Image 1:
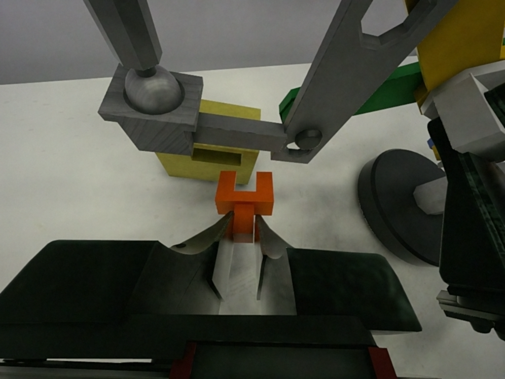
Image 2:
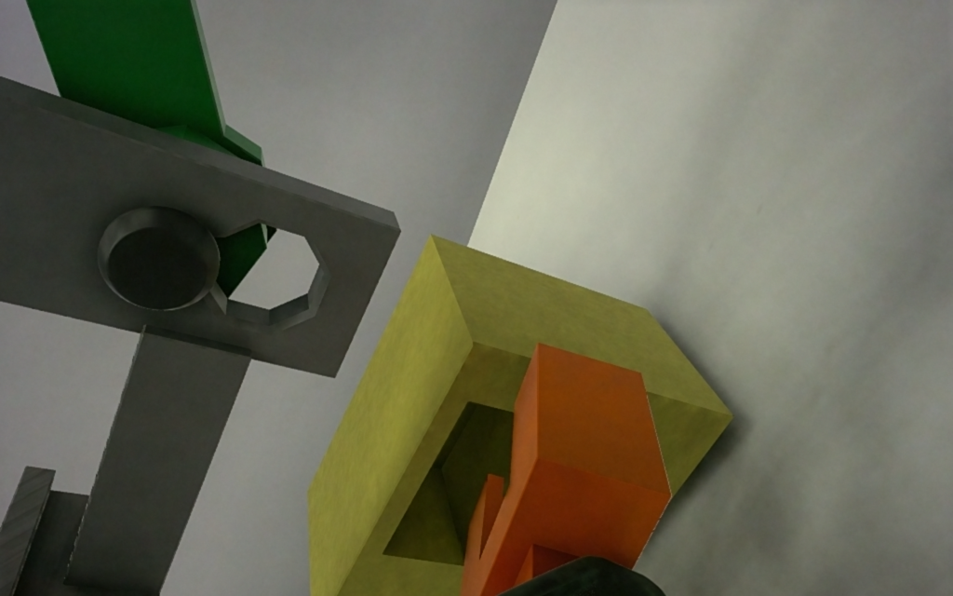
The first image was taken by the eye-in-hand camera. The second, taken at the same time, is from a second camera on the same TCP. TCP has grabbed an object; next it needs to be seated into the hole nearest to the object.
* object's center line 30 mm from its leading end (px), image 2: (551, 564)
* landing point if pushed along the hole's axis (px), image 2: (522, 391)
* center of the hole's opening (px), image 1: (216, 157)

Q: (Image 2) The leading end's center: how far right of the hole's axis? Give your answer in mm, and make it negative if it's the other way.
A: 20

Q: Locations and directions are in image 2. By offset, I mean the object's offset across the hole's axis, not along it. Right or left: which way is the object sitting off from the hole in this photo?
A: right
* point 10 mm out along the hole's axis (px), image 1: (215, 166)

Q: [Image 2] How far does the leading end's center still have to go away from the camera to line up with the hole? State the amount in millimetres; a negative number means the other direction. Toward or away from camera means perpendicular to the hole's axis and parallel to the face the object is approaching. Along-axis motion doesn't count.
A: 24

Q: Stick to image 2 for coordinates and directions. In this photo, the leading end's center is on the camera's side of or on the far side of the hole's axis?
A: camera's side
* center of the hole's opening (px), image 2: (466, 490)
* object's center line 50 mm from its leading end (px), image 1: (243, 224)

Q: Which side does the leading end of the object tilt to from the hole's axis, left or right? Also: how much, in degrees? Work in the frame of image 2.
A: right, 15°
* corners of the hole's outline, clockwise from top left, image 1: (187, 146), (243, 154), (240, 166), (191, 160)

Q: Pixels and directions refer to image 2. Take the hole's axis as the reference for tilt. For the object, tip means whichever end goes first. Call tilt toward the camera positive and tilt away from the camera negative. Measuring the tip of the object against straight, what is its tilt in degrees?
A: -11°

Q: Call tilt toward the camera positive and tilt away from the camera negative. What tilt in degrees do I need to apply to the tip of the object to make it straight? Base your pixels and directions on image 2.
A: +11°
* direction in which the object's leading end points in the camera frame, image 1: [0.03, -0.76, 0.65]
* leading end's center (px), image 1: (246, 178)
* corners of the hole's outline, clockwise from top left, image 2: (468, 400), (556, 422), (465, 566), (381, 554)

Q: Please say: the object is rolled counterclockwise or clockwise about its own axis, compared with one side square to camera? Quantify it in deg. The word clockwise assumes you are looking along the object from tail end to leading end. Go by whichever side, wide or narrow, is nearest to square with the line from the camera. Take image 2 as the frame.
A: clockwise, 20°

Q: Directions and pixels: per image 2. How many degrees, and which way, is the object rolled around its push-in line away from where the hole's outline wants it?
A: 10° counterclockwise.

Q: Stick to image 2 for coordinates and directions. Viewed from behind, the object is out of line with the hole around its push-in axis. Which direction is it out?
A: Counterclockwise
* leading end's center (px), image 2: (549, 453)
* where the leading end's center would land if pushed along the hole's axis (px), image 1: (247, 160)

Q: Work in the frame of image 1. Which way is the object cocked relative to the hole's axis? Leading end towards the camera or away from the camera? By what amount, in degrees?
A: away, 18°

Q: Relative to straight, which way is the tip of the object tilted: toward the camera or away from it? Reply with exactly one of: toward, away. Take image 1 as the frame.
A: away

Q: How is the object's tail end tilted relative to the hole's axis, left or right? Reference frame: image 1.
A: left

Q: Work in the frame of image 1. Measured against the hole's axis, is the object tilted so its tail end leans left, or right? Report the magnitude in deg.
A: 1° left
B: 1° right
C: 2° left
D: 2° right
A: C
